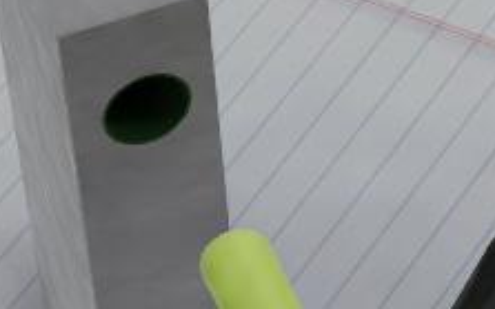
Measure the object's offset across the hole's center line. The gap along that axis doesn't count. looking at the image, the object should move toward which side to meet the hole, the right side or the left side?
the left side

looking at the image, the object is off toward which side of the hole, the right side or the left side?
the right side

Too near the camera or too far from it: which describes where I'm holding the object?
Too near the camera.
